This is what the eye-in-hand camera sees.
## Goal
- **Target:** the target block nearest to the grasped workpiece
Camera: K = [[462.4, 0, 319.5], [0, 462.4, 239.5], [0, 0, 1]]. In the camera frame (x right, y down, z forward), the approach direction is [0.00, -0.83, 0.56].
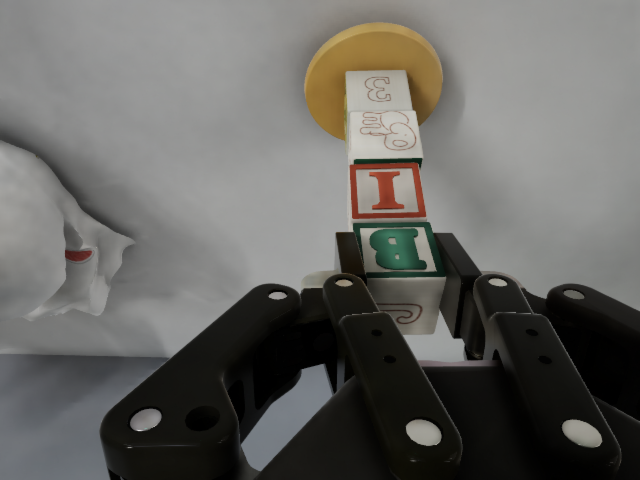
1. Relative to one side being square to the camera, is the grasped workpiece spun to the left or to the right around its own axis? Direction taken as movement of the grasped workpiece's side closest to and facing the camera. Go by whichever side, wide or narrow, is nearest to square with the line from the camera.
right
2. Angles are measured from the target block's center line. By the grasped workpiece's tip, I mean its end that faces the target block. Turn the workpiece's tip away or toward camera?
toward
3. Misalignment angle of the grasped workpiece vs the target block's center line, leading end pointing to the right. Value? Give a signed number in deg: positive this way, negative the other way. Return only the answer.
-3
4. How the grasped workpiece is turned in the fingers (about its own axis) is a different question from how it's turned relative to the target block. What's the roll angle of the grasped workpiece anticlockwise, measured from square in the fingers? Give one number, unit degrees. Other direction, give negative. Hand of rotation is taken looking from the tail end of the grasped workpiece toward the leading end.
1
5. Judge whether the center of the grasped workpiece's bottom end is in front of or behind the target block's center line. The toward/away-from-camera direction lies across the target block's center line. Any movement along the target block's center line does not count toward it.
in front
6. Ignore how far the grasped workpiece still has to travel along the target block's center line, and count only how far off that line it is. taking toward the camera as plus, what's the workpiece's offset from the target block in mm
+5 mm
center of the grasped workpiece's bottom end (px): (387,251)
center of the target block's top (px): (386,241)
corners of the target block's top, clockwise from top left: (350,219), (428,218), (417,259), (349,261)
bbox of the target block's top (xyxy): [349, 218, 428, 261]
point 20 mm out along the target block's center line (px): (390,283)
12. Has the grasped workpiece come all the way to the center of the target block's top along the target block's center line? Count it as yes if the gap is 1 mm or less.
no
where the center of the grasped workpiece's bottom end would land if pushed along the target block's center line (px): (385,234)
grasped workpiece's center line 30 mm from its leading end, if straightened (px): (394,321)
